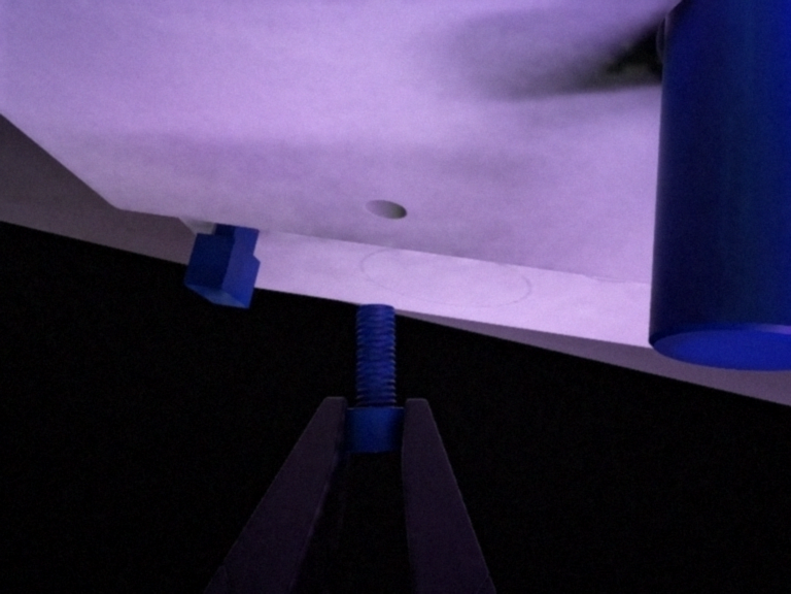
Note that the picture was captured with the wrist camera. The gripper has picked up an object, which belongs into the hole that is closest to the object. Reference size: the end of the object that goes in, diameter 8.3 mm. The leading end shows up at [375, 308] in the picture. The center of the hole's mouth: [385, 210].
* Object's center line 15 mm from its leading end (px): [376, 382]
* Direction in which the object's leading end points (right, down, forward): [-0.02, -0.97, 0.26]
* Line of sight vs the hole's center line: 66.1°
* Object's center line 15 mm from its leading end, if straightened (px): [361, 381]
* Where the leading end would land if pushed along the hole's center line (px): [393, 212]

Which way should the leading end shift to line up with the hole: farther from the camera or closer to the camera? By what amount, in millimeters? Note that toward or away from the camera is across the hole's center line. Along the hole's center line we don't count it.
0 mm

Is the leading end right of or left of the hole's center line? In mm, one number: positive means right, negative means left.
2

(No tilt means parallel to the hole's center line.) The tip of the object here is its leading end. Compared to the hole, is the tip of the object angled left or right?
Left.

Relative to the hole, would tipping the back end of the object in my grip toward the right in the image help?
No
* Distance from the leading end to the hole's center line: 2 mm
